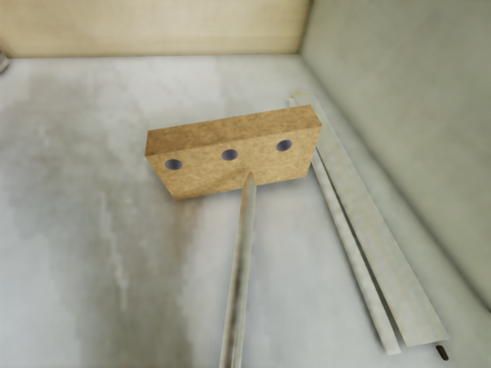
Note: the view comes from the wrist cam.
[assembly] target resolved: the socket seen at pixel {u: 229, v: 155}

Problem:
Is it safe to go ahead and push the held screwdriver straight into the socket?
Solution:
No. Tilt the held screwdriver's back end 16 deg right and 3 deg away from the camera, pivoting on its leading end. Move the held screwdriver 8 mm left and 9 mm toward the camera. Then slide it straight in.
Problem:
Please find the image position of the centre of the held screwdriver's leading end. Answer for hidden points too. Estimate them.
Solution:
[251, 173]
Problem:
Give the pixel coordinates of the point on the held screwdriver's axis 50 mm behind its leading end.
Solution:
[240, 279]
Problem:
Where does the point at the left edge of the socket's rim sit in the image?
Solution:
[222, 156]
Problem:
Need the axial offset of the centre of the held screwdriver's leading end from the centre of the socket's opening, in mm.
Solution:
7 mm
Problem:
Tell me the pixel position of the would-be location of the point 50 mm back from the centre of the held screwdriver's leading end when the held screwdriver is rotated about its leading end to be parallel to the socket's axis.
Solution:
[277, 278]
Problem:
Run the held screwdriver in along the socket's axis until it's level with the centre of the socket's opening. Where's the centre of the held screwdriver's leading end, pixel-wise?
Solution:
[248, 162]
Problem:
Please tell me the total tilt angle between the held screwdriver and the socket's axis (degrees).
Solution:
16 deg
